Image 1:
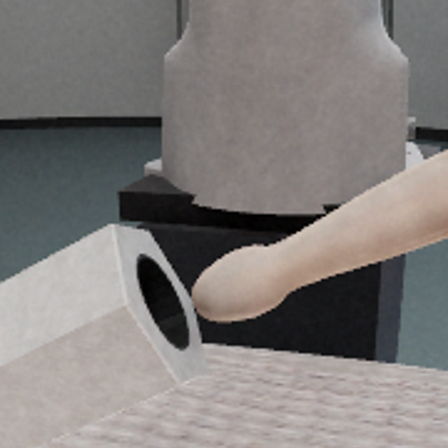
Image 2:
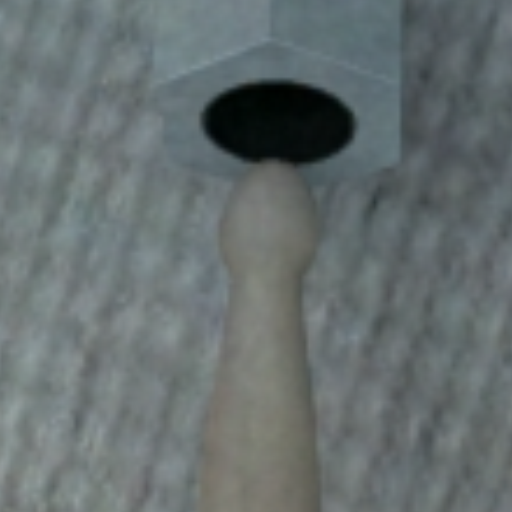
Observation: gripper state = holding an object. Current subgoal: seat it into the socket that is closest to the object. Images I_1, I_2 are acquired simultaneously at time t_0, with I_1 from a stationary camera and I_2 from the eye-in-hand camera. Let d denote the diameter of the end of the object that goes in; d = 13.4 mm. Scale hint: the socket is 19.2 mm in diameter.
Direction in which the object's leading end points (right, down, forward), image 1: [-0.89, 0.37, 0.28]
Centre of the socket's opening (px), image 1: (163, 301)
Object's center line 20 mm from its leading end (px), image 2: (268, 287)
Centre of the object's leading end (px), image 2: (274, 167)
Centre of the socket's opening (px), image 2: (278, 124)
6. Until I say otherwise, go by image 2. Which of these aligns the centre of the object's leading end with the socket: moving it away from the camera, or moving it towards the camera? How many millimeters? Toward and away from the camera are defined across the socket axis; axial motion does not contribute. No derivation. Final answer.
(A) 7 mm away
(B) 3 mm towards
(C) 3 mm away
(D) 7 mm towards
B
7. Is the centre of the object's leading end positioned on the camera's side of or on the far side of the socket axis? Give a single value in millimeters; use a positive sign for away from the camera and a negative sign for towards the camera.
3
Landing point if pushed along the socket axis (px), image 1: (171, 316)
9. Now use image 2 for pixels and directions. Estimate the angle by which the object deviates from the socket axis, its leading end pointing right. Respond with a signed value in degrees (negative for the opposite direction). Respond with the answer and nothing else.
-1
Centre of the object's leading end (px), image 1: (195, 305)
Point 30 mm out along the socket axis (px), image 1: (305, 235)
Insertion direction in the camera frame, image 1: [-0.87, 0.38, 0.31]
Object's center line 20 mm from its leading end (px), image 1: (290, 263)
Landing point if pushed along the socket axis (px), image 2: (275, 138)
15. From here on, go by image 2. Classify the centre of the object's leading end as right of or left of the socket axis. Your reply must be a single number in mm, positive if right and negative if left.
0
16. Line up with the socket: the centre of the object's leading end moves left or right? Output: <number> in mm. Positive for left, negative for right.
0
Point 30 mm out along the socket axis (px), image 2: (267, 304)
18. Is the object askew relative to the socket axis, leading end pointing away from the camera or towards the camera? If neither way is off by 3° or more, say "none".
none
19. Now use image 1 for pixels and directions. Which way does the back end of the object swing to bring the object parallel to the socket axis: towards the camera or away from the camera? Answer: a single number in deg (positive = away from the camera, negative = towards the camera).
-1
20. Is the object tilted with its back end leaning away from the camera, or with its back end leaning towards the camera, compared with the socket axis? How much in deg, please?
1° away
